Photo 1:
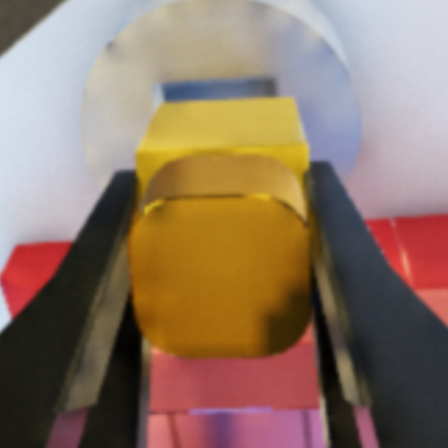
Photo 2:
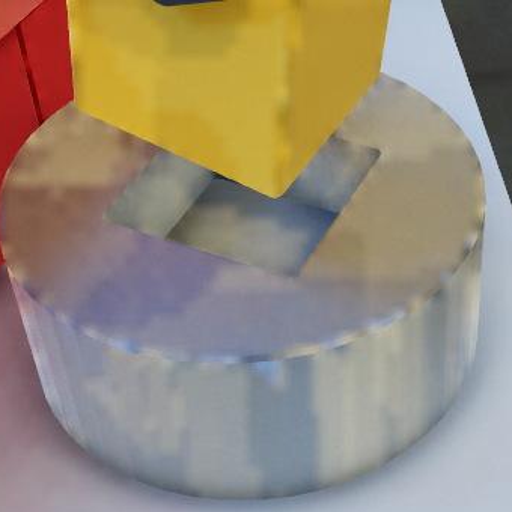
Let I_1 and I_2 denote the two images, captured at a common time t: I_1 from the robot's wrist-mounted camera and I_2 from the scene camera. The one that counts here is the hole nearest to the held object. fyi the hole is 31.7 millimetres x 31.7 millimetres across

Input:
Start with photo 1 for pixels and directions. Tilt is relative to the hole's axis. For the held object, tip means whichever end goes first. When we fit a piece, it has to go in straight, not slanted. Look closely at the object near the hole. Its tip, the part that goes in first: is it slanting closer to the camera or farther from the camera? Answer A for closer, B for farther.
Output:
B

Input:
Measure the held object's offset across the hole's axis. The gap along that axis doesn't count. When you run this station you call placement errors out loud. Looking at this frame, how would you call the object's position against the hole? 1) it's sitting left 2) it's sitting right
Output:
2

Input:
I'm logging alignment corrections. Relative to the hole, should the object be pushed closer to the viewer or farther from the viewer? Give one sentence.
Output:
It should be pushed farther from the viewer.

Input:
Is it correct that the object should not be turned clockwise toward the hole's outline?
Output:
Yes
